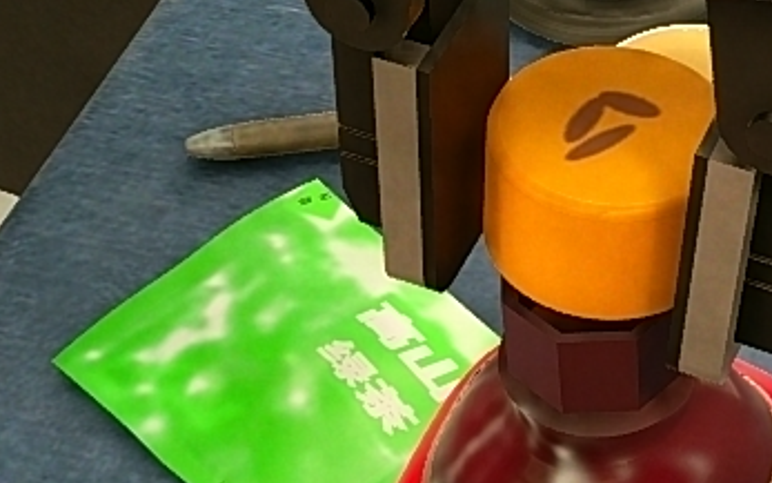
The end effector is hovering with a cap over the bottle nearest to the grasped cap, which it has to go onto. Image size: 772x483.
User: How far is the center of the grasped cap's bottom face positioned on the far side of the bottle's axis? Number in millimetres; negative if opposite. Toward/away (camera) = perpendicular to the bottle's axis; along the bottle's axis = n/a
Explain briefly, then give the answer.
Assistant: Leading end at (606, 230), bottle at (595, 268)
Gap along the axis ≈ 4.6 mm
Pushed straight on, it lands at (607, 255)
Its miss has a component of 12.5 px to the far side
Scale that way ≈ 5.97 px/mm
Offset = 12.5 / 5.97 = 2.1 mm
So: 2.1
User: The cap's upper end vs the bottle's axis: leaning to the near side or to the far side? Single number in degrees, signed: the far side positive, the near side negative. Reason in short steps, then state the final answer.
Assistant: If it were straight, the cap would be seen about 43° from end-on
It's seen about 45° from end-on
Its upper end leans 45 - 43 = 2° to the far side, so its leading end points to the near side
So: 2
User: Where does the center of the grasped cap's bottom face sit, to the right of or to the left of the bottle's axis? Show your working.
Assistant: Leading end at (606, 230), bottle at (595, 268)
Gap along the axis ≈ 4.6 mm
Pushed straight on, it lands at (607, 255)
Its miss has a component of 13.5 px right
Scale that way ≈ 8.02 px/mm
Offset = 13.5 / 8.02 = 1.7 mm
So: Right
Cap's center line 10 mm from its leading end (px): (610, 171)
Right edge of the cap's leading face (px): (728, 231)
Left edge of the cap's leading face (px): (483, 229)
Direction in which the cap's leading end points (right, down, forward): [-0.07, 0.69, 0.72]
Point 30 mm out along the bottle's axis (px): (585, 92)
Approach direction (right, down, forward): [0.01, 0.66, 0.75]
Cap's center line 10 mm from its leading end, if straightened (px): (604, 174)
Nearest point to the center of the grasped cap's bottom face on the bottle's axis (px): (593, 243)
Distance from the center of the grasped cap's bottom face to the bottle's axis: 2.7 mm
